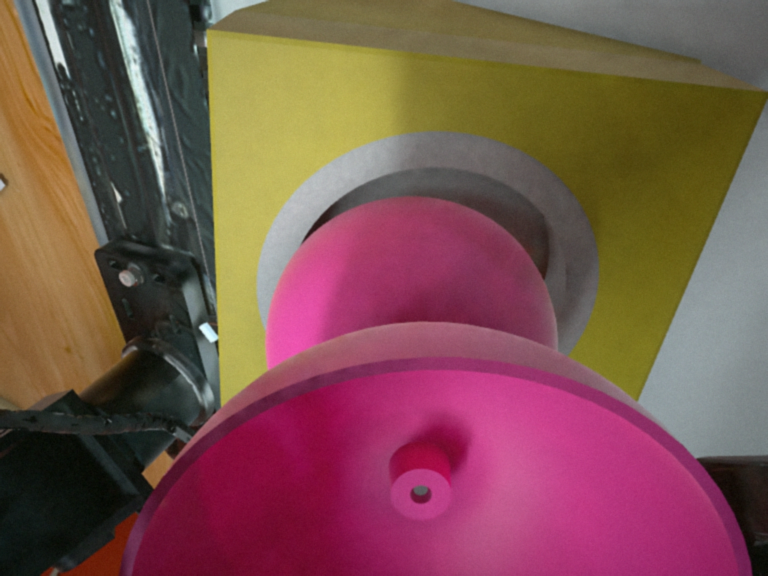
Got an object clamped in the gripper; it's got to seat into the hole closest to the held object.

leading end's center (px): (409, 336)
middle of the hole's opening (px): (427, 299)
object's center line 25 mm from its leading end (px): (412, 374)
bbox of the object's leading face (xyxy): [269, 196, 550, 457]
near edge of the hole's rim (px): (411, 168)
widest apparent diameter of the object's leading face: 282 px
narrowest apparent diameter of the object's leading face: 260 px
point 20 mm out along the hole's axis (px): (434, 337)
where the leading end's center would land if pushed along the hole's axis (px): (407, 315)
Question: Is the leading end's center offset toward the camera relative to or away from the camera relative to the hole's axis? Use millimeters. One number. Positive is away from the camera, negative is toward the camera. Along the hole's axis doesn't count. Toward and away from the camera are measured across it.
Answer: +4.9
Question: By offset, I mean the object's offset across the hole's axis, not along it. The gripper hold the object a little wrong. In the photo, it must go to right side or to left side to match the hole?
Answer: Right side
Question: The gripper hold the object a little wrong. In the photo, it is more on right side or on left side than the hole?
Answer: Left side
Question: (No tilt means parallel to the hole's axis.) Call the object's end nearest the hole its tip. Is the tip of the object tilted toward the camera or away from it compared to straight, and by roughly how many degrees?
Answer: Away from the camera, 13°
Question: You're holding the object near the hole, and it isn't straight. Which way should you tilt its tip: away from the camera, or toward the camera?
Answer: toward
